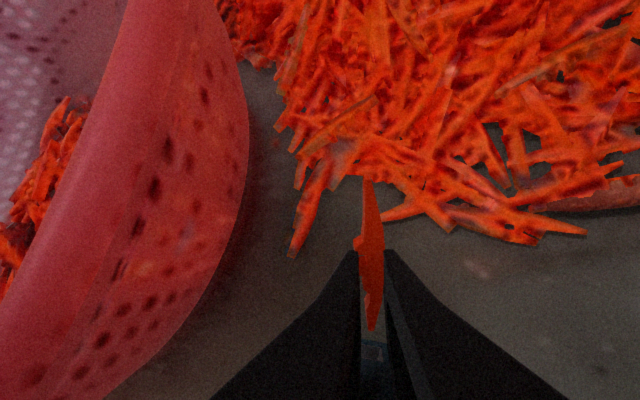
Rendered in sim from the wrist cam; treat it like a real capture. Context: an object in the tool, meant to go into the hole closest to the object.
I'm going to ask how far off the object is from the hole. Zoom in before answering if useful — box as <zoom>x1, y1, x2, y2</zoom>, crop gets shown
<zoom>230, 150, 480, 400</zoom>
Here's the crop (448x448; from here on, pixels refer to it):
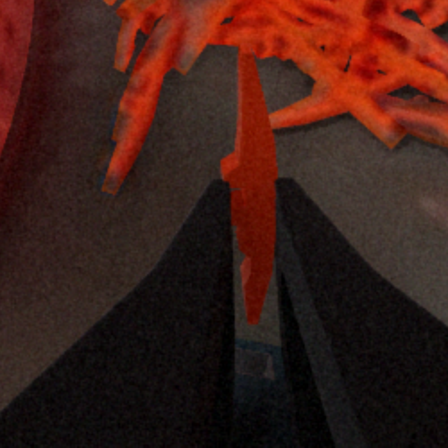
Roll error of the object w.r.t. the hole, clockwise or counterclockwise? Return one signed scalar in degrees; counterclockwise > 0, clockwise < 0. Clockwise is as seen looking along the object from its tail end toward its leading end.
6
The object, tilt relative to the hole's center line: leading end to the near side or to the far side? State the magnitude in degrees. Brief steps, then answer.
If it were straight, the object would be seen about 64° from end-on
It's seen about 51° from end-on
Its tail end leans 64 - 51 = 13° to the near side, so its leading end points to the far side
Final answer: 13° to the far side
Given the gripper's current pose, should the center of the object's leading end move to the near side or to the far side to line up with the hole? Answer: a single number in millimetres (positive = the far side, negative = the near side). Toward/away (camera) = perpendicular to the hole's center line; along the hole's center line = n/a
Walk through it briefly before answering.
Leading end at (251, 314), hole at (241, 360)
Gap along the axis ≈ 12.9 mm
Pushed straight in, it lands at (238, 382)
Its miss has a component of 21.5 px to the near side
Scale that way ≈ 3.01 px/mm
Offset = 21.5 / 3.01 = 7.1 mm
Final answer: 7.1
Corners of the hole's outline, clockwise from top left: (213, 344), (268, 354), (272, 378), (212, 367)
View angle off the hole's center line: 60°
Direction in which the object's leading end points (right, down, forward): [0.05, 0.94, 0.33]
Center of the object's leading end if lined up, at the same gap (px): (253, 296)
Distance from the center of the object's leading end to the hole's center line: 7.2 mm
